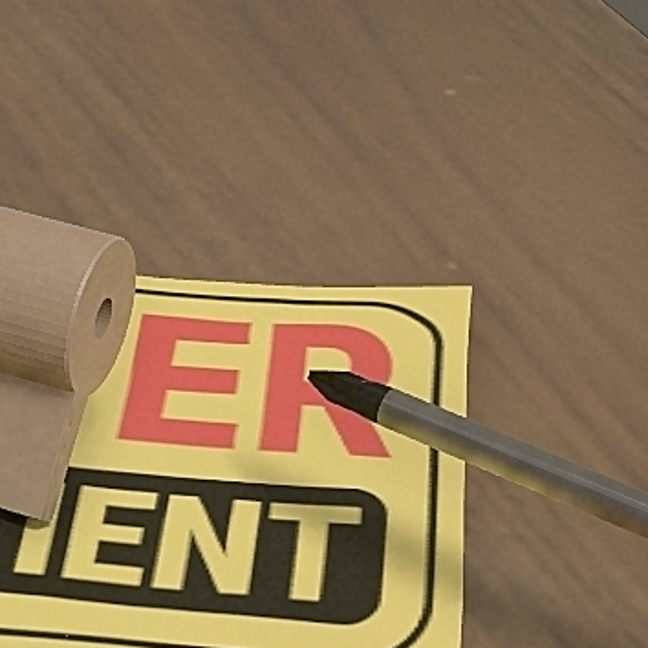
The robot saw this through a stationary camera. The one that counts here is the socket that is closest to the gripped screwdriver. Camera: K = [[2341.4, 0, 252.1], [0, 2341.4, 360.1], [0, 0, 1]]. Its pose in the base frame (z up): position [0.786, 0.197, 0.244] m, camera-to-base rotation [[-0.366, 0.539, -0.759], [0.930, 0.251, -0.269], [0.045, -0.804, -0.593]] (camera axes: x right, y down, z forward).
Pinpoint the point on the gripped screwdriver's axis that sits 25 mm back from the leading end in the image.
(450,433)
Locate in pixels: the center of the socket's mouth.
(103,318)
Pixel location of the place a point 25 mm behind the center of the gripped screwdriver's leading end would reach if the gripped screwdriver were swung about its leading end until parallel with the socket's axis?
(466,416)
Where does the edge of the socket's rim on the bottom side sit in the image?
(97,339)
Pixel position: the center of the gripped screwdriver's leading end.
(309,374)
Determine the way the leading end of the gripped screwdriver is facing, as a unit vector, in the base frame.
[-0.23, -0.97, -0.02]
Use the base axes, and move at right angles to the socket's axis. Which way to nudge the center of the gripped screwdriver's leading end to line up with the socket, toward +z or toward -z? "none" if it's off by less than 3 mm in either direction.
none
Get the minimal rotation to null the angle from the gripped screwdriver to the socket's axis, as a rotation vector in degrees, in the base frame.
[-1, 0, 13]
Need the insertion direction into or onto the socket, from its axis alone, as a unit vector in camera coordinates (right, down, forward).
[-0.93, -0.25, 0.27]
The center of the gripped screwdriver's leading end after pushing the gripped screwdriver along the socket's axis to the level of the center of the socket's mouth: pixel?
(102,318)
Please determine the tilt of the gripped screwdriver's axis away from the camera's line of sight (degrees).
64.8
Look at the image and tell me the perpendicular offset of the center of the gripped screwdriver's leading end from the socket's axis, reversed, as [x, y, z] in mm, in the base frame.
[-0.3, 0.0, -0.1]
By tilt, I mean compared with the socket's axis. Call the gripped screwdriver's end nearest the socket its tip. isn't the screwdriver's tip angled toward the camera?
no
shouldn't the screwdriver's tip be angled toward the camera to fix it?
yes
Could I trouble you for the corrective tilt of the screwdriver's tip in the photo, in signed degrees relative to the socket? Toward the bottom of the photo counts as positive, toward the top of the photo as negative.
+7.0°
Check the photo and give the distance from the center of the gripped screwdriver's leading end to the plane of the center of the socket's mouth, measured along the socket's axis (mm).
35
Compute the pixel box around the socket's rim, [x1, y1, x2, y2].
[94, 297, 112, 338]
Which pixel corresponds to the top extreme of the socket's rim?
(108,297)
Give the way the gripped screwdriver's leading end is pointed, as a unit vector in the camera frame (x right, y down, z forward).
[-0.82, -0.35, 0.45]
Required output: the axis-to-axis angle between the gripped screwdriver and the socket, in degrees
13.2
